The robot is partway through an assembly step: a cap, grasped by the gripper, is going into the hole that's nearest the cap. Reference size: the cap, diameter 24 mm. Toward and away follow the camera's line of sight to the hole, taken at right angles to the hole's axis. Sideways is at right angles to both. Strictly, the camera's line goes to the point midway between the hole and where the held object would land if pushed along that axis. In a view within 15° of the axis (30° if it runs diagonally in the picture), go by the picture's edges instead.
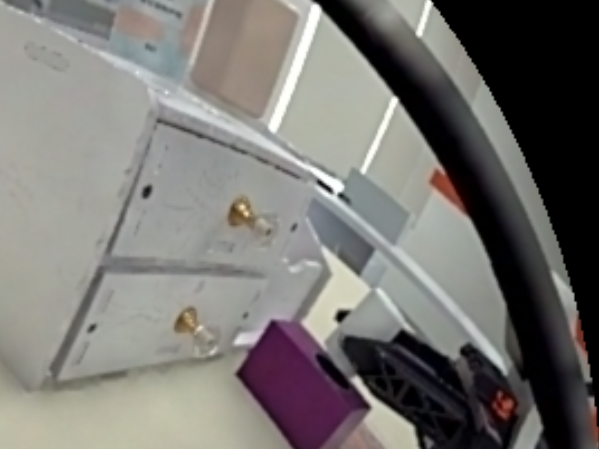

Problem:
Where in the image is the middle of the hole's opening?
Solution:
[332, 371]
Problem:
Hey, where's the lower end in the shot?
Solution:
[339, 359]
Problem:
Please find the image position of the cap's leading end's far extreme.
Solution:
[342, 355]
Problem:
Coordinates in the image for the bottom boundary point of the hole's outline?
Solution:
[349, 389]
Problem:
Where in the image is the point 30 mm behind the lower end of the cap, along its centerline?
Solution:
[375, 320]
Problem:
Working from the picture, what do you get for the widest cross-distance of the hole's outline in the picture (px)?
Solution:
49 px
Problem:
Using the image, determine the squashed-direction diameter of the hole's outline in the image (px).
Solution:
12 px
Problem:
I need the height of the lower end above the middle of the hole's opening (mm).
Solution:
7.5 mm
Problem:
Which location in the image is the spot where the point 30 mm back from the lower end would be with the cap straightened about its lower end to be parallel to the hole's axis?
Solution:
[370, 314]
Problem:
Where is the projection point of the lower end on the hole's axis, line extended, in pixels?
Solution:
[340, 361]
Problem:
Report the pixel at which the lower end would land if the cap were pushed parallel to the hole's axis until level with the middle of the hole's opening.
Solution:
[331, 370]
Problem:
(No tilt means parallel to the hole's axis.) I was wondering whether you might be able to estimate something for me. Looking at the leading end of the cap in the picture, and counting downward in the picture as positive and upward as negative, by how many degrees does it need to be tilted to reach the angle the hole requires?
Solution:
+7°
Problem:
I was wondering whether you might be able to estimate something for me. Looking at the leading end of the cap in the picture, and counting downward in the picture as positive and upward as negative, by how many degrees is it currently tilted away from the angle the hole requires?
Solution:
-7°
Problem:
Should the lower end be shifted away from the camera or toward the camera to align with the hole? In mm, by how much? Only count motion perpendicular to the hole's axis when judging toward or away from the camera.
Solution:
Hard to tell from this view: somewhere between 3.0 mm toward and 16.0 mm away. A closer look or another angle would help.
